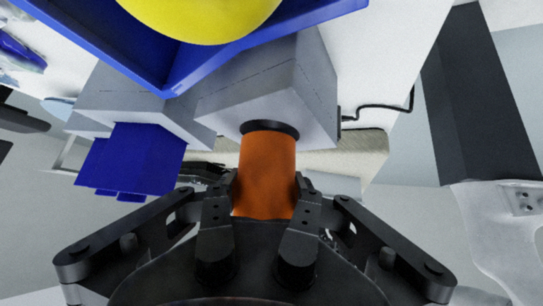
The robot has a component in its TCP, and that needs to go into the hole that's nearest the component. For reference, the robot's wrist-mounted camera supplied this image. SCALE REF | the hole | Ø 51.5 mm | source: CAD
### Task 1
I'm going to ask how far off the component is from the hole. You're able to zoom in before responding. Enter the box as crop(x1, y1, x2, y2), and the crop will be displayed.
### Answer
crop(200, 80, 360, 240)
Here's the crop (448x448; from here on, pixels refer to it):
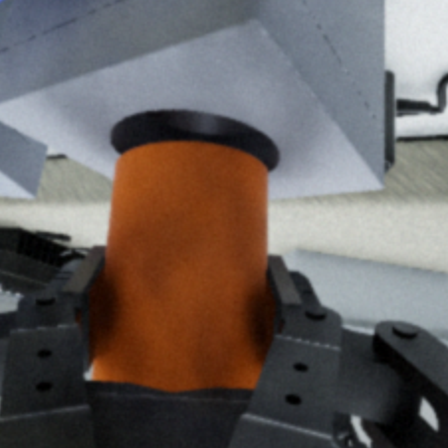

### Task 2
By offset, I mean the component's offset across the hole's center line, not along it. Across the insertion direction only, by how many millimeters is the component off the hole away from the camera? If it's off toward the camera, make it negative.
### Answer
+4.9 mm

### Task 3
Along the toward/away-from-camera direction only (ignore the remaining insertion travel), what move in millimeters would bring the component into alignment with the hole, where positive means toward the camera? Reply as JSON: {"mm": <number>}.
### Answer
{"mm": 4.9}

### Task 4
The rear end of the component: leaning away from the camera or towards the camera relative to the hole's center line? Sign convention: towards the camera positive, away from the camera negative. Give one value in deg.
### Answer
-1

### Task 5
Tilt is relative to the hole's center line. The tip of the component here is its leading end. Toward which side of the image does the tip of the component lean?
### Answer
Left

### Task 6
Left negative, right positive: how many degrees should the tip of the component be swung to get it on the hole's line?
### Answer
4°

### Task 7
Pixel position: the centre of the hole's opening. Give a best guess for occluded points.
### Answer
[194, 152]

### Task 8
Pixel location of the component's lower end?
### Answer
[191, 172]

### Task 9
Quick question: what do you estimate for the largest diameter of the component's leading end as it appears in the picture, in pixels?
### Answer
153

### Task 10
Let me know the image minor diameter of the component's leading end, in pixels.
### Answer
55

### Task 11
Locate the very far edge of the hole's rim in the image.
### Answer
[190, 181]

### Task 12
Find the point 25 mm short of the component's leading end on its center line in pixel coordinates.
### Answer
[187, 249]

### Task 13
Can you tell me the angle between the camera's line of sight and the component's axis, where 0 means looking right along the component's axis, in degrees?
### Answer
69

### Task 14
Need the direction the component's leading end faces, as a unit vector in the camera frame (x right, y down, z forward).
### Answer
[0.05, -0.95, 0.30]

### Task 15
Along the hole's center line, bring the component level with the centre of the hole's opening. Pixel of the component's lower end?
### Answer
[193, 158]

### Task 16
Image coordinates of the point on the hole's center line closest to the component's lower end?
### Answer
[192, 166]
